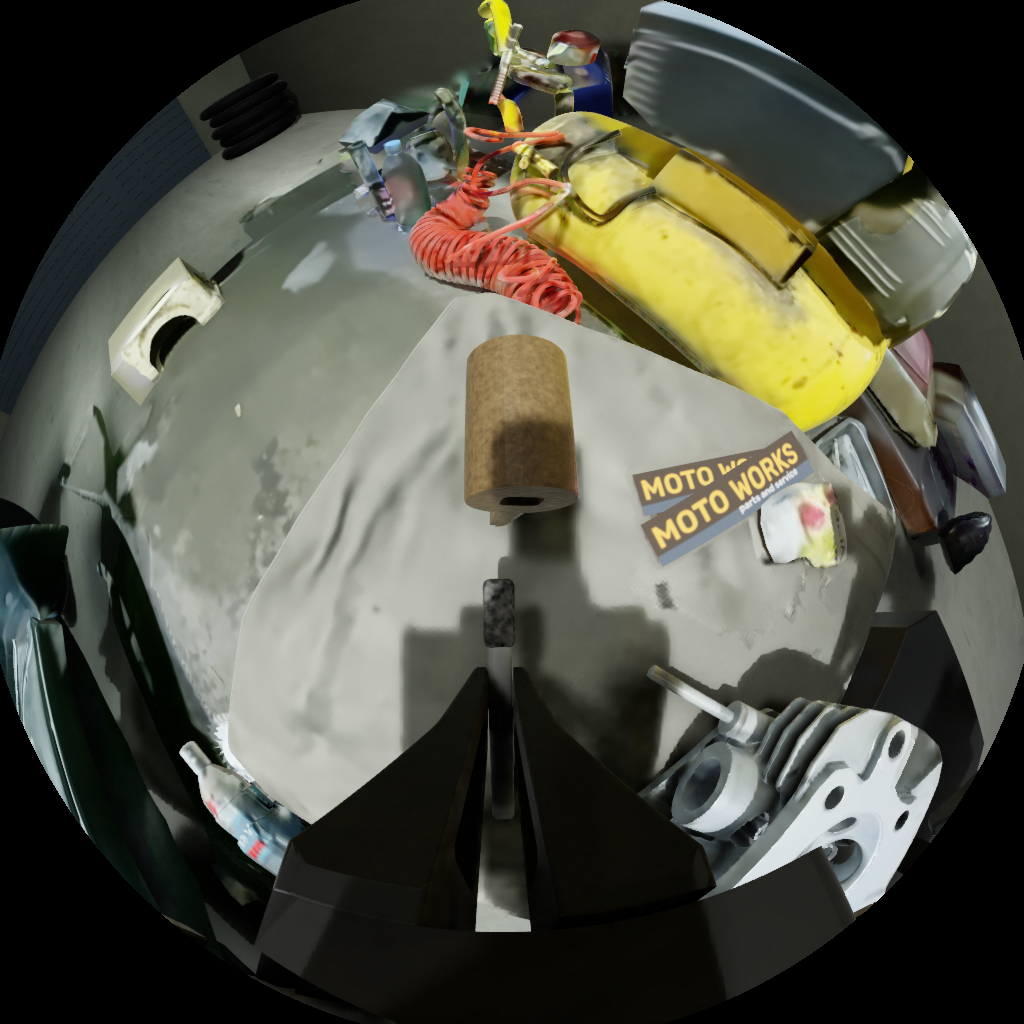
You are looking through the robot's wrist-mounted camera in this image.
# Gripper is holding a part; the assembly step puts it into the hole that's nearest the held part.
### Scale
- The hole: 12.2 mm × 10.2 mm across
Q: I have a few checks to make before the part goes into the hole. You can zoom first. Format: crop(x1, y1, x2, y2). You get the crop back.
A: crop(370, 400, 650, 680)
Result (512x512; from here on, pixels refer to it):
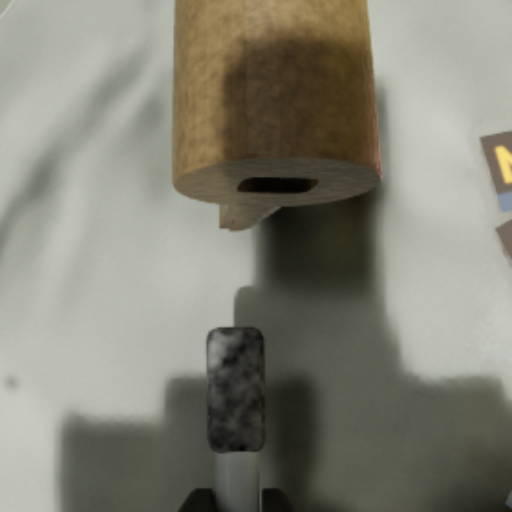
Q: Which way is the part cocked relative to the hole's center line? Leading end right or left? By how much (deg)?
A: right, 0.6 degrees
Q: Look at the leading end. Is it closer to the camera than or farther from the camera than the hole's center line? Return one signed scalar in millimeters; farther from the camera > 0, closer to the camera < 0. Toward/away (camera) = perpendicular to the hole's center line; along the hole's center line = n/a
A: 4.2
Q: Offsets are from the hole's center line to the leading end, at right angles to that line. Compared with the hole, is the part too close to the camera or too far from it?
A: Too far
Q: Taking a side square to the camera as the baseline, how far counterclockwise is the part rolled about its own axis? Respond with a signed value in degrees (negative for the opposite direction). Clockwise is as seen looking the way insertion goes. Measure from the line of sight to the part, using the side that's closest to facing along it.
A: -4.9
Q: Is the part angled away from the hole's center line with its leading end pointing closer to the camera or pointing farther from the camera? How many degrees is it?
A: closer, 0.6 degrees
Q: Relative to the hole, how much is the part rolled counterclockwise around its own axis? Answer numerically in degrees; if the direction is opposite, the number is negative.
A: 4.3
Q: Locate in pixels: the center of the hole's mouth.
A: (277, 185)
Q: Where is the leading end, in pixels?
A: (234, 327)
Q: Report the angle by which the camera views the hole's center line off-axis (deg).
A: 76.4 degrees
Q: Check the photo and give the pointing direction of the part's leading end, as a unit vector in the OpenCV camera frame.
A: [-0.02, -0.98, 0.20]
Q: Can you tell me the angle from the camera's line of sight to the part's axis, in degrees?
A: 89.0 degrees
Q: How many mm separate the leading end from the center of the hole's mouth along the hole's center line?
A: 21.8 mm
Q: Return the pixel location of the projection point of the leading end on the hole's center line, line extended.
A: (281, 325)
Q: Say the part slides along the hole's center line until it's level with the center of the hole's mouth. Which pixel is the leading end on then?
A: (231, 192)
